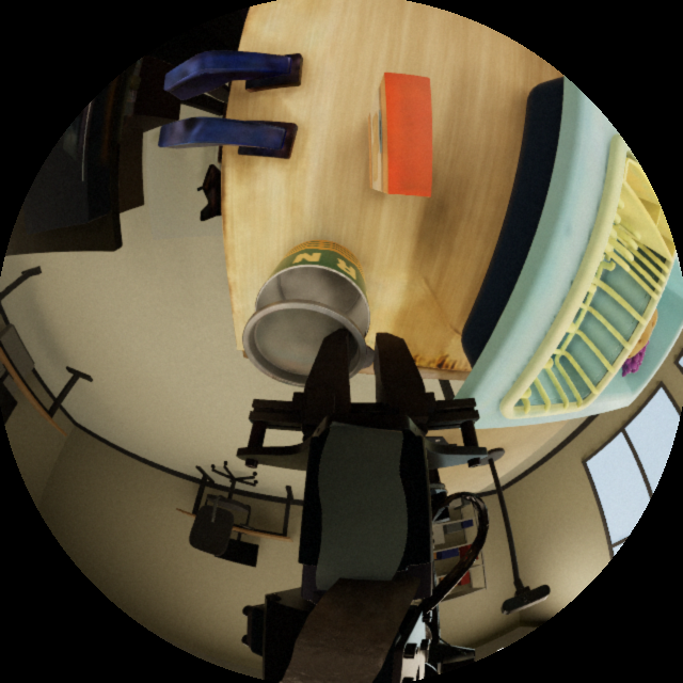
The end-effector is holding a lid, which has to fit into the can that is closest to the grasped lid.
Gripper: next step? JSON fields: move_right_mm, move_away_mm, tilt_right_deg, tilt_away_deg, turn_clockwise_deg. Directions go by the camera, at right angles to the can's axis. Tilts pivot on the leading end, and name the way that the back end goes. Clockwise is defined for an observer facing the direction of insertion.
{"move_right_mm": 0.6, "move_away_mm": -10.5, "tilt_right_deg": -2, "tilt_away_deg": -8, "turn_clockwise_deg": 0}
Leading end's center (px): [304, 341]
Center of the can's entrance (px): [311, 320]
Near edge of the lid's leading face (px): [314, 300]
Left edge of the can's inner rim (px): [256, 307]
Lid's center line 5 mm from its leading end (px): [303, 348]
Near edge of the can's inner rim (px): [324, 268]
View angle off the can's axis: 34°
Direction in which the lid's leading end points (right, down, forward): [0.03, -0.72, 0.69]
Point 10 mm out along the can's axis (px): [308, 331]
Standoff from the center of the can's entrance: 6.4 mm
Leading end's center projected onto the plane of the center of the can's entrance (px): [306, 334]
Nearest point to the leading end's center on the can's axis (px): [309, 327]
